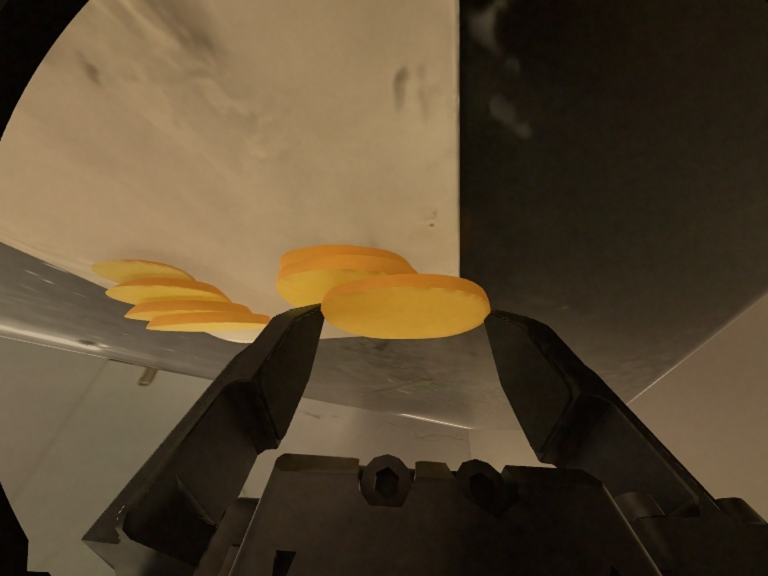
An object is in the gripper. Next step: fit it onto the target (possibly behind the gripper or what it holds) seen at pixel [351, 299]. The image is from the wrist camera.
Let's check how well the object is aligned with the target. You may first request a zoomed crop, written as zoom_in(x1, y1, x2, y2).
zoom_in(170, 30, 630, 490)
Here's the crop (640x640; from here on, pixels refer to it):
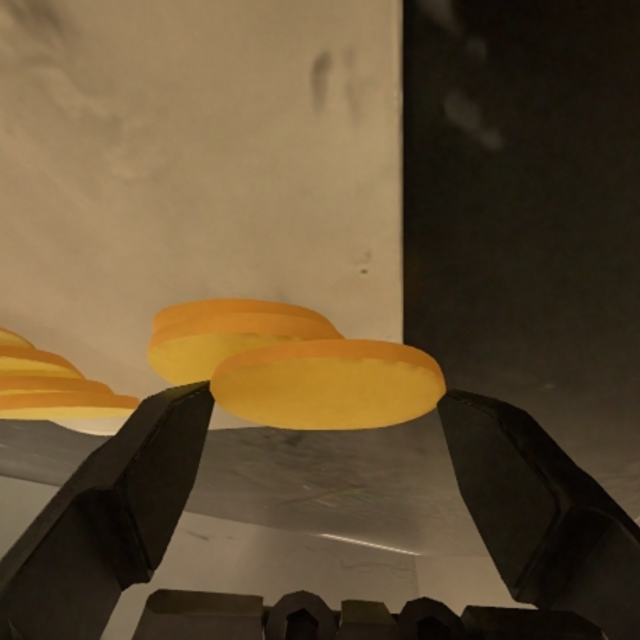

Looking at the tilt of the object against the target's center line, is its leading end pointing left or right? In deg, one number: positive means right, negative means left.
-1.1

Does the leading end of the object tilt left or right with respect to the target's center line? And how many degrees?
1.1° left

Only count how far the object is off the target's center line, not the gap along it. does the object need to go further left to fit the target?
yes

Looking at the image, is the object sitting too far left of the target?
No

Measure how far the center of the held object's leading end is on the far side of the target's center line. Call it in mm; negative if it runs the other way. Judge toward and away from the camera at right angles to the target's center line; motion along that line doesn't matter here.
-5.6

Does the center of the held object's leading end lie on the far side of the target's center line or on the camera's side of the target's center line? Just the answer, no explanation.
Camera's side

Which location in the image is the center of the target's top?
(252, 374)

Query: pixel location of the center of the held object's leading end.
(325, 385)

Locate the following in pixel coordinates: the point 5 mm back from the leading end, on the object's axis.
(325, 399)

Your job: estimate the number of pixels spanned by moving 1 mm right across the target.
2.9

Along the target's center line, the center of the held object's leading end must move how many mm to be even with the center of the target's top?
5.4 mm

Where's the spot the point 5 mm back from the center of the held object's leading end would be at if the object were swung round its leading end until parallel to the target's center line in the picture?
(325, 399)

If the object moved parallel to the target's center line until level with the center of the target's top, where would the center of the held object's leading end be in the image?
(325, 371)
